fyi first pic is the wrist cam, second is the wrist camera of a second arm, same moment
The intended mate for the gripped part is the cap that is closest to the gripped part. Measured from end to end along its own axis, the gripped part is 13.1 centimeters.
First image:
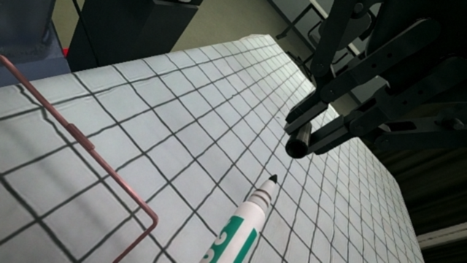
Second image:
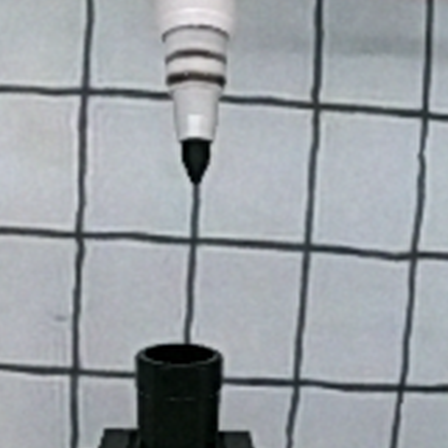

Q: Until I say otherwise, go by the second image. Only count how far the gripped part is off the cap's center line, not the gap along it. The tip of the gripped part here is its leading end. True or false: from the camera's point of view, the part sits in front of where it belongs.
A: False
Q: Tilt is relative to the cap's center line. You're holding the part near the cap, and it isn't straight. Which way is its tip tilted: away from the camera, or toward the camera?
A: toward
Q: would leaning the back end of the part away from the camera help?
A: no
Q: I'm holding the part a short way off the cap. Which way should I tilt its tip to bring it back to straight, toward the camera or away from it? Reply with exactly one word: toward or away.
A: away
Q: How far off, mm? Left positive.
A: -2.7 mm
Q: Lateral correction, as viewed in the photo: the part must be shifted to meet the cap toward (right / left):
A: Left
